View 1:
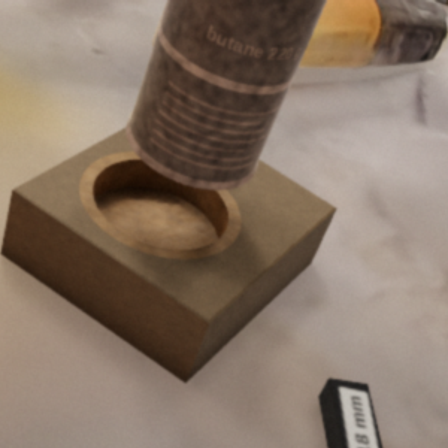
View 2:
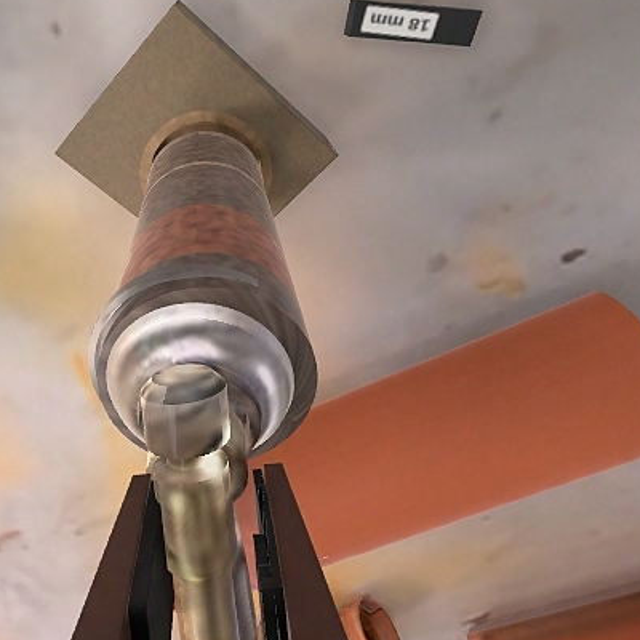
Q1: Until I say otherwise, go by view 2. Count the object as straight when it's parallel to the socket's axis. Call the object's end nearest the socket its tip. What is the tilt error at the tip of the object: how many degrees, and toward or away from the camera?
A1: 2° away from the camera
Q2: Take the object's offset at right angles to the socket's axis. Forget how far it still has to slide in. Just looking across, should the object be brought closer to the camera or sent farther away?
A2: farther away
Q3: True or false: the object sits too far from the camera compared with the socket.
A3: False
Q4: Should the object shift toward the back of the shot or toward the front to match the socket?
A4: Toward the back
